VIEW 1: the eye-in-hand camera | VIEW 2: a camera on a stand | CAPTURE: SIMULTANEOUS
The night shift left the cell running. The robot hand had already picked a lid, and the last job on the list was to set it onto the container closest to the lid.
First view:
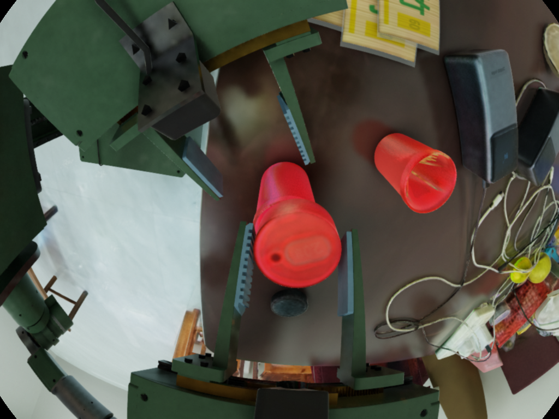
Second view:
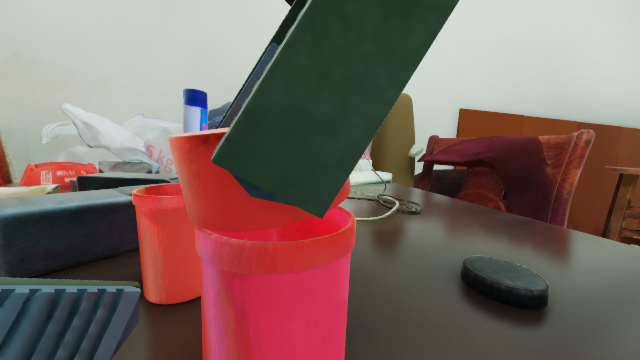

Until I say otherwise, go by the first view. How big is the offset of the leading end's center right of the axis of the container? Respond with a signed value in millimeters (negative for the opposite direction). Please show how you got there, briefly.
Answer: Leading end at (297, 236), container at (287, 232)
Gap along the axis ≈ 5.4 mm
Pushed straight on, it lands at (296, 231)
Its miss has a component of 8.8 px right
Scale that way ≈ 1.5 px/mm
Offset = 8.8 / 1.5 = 5.9 mm
Final answer: +5.9
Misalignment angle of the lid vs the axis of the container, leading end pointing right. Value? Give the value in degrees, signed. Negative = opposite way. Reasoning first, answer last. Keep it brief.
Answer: Leading end at (297, 236)
20 mm back along its center line: (297, 251)
If it were straight, that would be at (299, 257)
The difference has a component of 1.6 px left
At about 1.74 px/mm, that's 1.6 / 1.74 = 0.9 mm
Its tail end leans asin(0.9 / 20) = 3° that way, so its leading end points right
Final answer: +3
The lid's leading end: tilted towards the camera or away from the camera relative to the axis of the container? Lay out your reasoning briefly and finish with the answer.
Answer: If it were straight, the lid would be seen about 38° from end-on
It's seen about 26° from end-on
Its tail end leans 38 - 26 = 12° towards the camera, so its leading end points away from the camera
Final answer: Away
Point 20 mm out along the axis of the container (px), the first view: (288, 251)
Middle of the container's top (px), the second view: (280, 213)
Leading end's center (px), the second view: (274, 193)
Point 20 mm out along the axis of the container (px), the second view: (281, 149)
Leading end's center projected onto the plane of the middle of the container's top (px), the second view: (273, 208)
